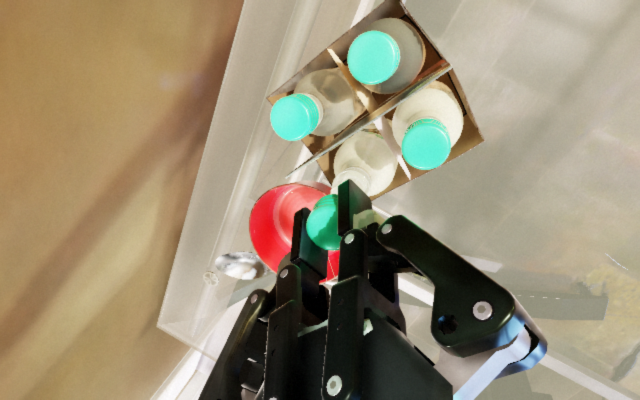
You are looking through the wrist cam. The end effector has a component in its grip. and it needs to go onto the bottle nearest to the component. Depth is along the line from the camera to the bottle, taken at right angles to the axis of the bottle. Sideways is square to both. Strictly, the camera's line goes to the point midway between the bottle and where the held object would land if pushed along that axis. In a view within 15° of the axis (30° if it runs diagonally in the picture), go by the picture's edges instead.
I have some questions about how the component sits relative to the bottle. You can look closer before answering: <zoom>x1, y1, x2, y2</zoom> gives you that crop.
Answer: <zoom>290, 160, 390, 260</zoom>
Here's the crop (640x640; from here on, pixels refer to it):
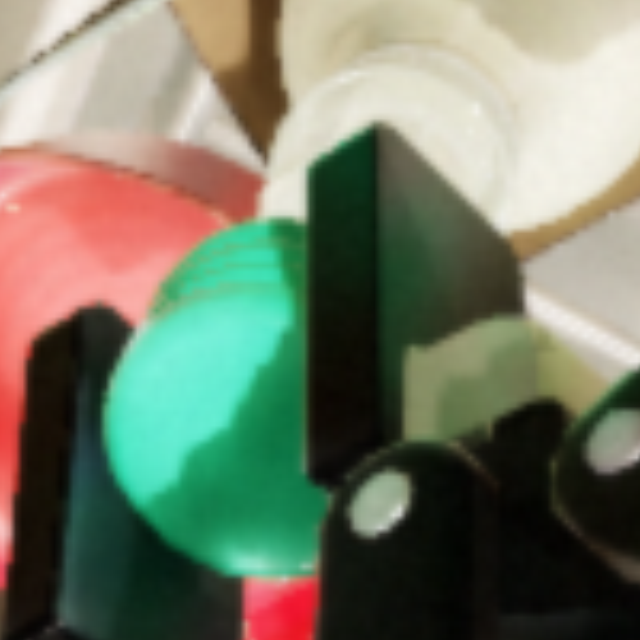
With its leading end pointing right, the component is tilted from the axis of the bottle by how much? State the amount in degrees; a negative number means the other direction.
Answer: -4
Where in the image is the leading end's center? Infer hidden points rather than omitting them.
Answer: (296, 350)
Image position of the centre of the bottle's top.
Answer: (354, 246)
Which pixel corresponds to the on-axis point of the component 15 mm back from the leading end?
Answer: (261, 436)
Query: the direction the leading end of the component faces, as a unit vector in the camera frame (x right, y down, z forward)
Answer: [0.23, -0.42, 0.88]
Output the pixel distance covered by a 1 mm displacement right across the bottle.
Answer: 10.5
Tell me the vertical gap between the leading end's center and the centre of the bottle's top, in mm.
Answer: 24.5 mm
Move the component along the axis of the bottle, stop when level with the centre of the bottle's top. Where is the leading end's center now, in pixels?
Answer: (358, 245)
